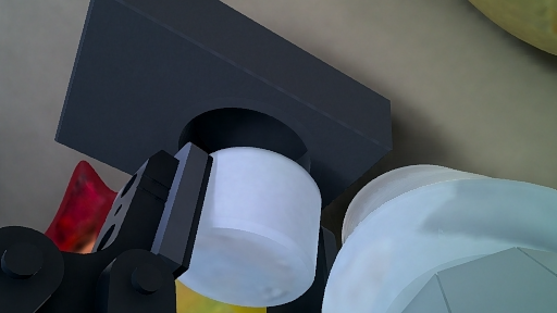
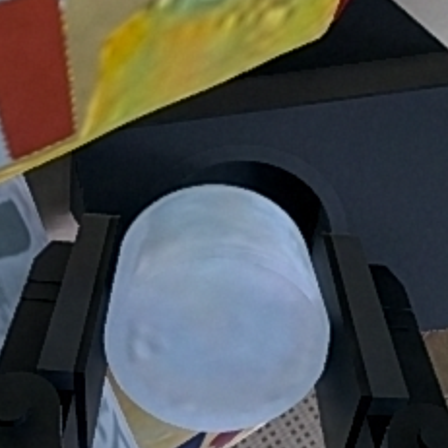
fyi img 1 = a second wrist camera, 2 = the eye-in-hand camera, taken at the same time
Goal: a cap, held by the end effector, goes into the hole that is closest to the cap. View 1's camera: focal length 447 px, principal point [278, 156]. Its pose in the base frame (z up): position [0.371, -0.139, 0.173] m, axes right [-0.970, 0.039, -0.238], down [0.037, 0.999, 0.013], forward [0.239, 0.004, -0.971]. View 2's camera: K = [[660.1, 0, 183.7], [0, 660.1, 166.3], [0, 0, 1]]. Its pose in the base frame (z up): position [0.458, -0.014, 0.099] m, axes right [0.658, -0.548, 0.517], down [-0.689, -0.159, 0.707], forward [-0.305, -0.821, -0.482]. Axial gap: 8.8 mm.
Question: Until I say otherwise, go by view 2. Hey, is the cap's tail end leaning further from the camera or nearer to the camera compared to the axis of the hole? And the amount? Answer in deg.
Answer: 0°
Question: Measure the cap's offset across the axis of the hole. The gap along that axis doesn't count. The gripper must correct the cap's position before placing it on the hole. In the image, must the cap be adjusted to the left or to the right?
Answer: To the right
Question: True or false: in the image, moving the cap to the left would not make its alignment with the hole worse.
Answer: False
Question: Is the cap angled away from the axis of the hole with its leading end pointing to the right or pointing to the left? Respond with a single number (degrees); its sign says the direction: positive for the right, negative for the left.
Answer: 0
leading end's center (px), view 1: [254, 193]
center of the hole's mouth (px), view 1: [243, 160]
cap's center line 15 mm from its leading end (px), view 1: [244, 237]
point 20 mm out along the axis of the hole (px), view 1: [228, 215]
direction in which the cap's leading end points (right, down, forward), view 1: [0.14, -0.70, 0.70]
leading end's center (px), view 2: [212, 267]
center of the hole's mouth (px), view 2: [239, 245]
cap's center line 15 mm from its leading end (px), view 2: [215, 313]
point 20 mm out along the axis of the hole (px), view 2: [247, 301]
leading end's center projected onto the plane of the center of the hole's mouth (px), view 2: [211, 244]
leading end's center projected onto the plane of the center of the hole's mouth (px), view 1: [260, 170]
